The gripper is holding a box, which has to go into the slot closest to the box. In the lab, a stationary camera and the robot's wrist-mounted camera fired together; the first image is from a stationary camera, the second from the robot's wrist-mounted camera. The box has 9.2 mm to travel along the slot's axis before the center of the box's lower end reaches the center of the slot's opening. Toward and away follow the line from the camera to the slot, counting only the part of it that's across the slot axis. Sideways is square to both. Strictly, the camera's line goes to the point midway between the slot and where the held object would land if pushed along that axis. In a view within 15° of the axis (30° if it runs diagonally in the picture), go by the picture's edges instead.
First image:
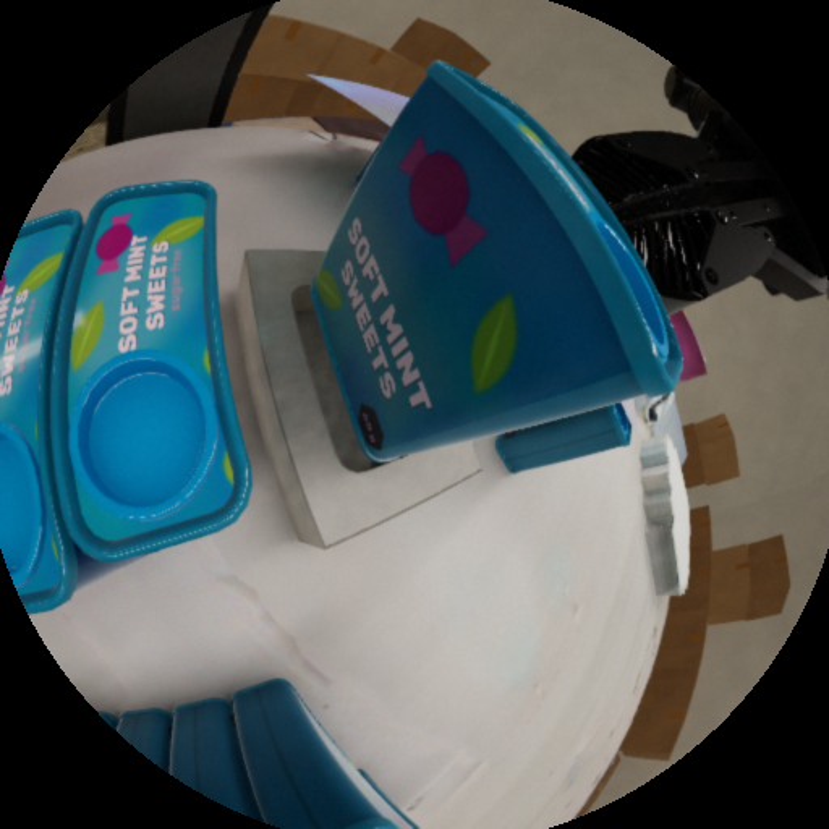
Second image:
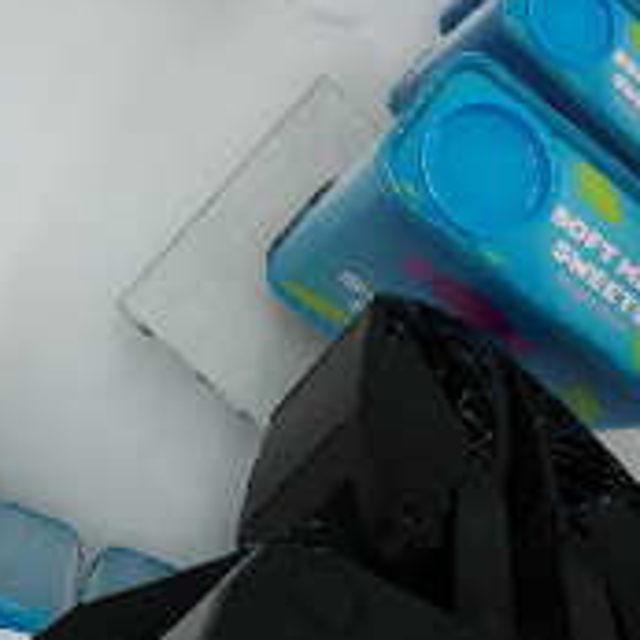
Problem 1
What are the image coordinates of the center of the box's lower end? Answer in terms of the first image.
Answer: (371,357)
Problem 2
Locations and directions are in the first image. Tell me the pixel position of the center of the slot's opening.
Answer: (352,365)
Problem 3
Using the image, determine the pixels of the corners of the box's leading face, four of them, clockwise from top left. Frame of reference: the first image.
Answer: (305,278), (376,273), (439,439), (368,469)
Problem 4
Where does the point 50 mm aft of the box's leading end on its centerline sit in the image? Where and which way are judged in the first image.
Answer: (437,292)
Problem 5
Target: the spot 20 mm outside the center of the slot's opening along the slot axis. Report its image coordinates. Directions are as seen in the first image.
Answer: (373,342)
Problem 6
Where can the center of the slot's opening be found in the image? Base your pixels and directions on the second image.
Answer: (411,314)
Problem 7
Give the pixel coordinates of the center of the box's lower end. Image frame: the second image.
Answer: (408,322)
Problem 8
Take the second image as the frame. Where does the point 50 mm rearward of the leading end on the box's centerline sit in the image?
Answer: (482,290)
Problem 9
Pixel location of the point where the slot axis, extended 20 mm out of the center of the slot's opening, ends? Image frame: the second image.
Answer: (434,312)
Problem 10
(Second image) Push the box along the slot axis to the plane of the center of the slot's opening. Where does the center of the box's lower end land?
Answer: (398,323)
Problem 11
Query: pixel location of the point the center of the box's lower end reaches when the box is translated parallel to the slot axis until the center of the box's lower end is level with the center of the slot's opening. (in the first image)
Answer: (361,366)
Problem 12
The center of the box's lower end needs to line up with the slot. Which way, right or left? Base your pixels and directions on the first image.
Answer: left
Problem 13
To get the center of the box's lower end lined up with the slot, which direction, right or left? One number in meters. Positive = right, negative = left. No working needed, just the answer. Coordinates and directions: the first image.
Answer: -0.003
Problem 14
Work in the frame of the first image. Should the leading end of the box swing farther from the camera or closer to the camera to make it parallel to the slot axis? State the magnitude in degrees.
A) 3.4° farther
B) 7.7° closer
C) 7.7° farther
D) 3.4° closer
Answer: B
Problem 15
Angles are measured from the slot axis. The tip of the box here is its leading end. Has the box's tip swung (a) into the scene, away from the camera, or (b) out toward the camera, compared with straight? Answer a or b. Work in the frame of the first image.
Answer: a
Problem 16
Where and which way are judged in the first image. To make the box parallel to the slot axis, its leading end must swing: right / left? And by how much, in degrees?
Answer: left, 0.7°
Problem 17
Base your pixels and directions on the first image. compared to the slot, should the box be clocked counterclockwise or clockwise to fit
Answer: clockwise
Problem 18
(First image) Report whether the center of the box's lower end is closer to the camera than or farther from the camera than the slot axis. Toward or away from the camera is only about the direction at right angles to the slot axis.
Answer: farther
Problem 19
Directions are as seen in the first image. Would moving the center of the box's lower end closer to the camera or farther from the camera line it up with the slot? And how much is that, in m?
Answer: closer, 0.003 m
